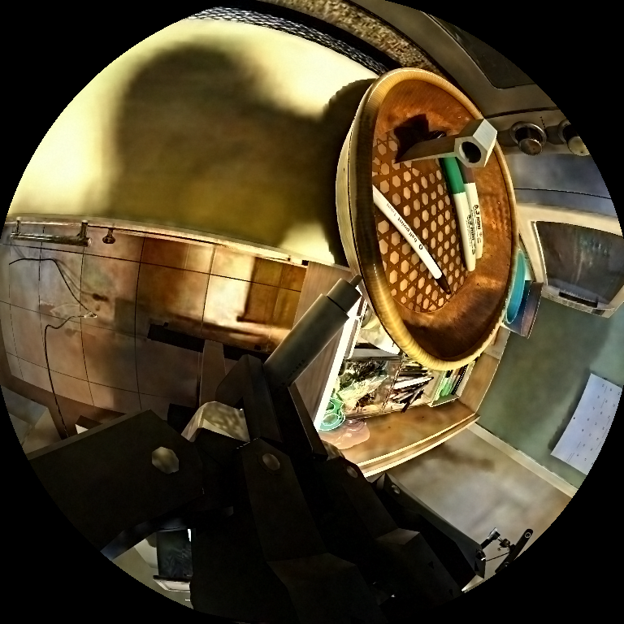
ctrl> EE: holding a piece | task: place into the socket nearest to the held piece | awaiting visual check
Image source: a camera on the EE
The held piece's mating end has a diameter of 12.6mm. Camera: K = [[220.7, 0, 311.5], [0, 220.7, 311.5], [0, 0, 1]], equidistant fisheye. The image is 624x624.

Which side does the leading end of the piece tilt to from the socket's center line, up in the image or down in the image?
up
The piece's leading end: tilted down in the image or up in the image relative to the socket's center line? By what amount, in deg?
up, 5°
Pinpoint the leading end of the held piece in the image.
[360, 275]
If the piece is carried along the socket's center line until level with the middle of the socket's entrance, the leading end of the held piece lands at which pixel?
[464, 141]
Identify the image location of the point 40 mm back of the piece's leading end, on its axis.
[283, 365]
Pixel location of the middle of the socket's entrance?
[470, 152]
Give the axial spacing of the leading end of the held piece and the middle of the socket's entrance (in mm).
112.1 mm
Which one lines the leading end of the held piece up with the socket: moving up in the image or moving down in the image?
down
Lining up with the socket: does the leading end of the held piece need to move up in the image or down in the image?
down
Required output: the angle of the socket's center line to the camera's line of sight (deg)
29°
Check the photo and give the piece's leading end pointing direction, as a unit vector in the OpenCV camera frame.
[0.65, -0.76, -0.03]
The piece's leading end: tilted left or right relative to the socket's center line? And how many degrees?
right, 1°
